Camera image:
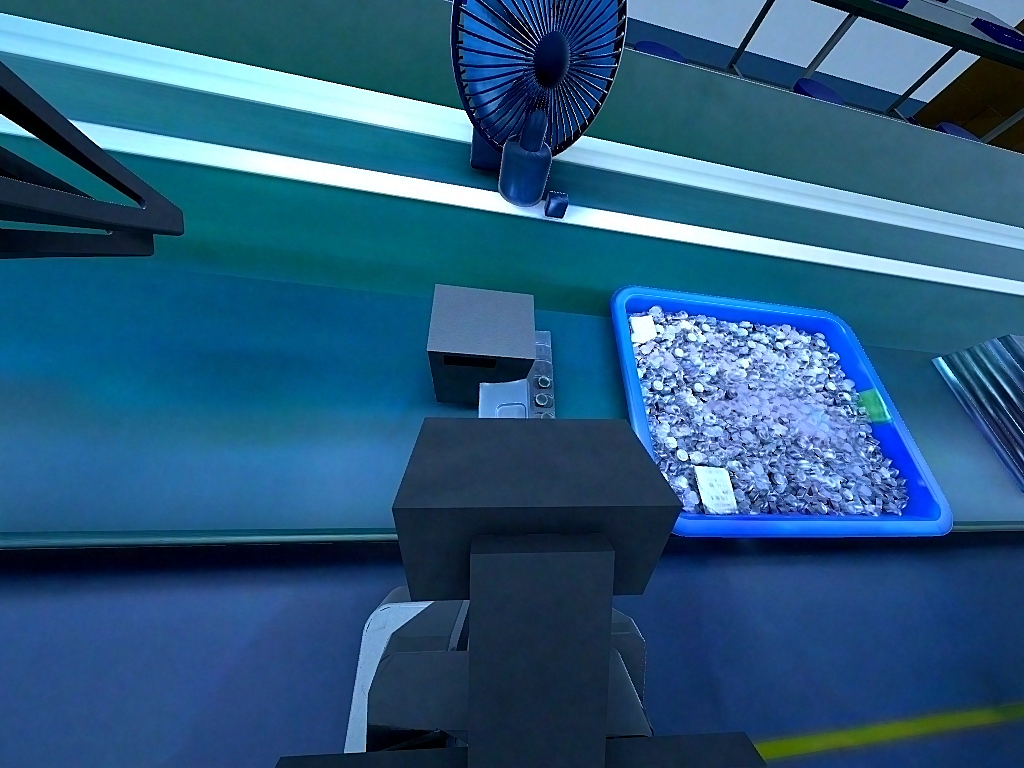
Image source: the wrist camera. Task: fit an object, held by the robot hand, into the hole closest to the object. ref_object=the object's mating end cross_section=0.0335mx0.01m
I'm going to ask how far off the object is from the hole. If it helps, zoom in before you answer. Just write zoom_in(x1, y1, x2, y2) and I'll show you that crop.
zoom_in(420, 290, 610, 480)
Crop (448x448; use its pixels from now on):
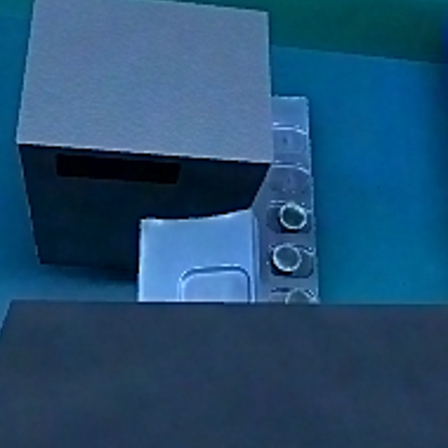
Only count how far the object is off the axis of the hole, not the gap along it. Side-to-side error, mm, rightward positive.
24.8 mm
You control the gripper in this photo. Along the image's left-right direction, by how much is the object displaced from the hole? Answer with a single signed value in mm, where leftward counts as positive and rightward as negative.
-24.8 mm
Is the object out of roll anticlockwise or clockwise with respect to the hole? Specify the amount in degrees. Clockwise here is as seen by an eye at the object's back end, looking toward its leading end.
21° anticlockwise
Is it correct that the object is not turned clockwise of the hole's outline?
Yes
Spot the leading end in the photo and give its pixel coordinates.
(199, 220)
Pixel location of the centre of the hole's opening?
(118, 169)
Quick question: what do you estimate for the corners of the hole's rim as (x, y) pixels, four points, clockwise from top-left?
(54, 153), (181, 163), (176, 184), (56, 175)
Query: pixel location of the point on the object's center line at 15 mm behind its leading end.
(199, 268)
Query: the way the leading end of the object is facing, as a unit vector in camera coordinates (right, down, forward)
[-0.01, -0.92, 0.40]
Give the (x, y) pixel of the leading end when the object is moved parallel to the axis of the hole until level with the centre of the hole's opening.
(199, 171)
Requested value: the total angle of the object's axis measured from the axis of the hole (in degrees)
1
